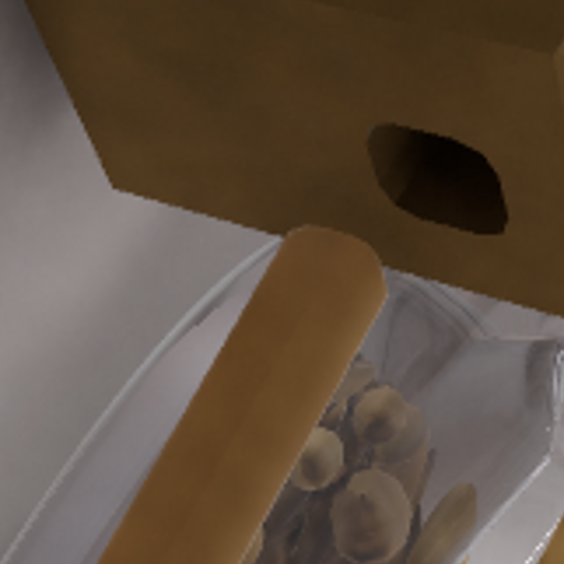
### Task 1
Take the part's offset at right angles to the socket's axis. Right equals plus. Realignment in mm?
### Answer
2.7 mm
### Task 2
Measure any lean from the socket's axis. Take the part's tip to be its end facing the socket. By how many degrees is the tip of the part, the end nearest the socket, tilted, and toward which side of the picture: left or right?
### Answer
2° to the left
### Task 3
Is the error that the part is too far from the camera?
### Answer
No
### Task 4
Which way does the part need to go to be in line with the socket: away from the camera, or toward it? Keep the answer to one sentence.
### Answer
It needs to go away from the camera.
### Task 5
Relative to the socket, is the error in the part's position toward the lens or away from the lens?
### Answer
Toward the lens
